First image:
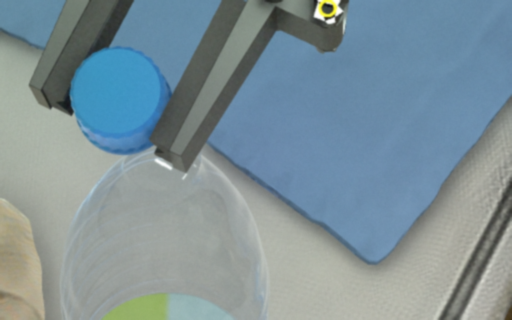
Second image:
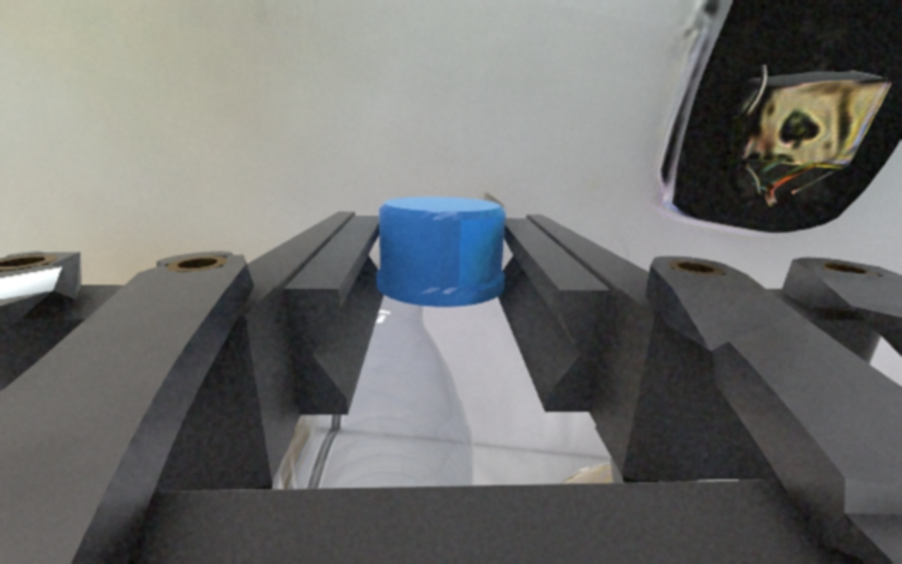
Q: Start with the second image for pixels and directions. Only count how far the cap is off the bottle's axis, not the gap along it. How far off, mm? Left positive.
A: -17 mm
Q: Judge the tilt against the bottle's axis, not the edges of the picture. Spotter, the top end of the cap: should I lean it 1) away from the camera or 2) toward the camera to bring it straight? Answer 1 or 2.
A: 2
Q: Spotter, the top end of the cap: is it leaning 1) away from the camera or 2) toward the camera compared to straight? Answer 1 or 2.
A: 1
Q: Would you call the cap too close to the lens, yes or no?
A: Yes
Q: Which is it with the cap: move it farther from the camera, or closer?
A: Move it farther from the camera, 7 mm.
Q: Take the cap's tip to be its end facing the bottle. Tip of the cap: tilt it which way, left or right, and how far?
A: 2° to the left
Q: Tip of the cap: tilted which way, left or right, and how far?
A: 2° to the right
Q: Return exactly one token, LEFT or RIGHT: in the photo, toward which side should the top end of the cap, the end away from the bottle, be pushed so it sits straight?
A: RIGHT
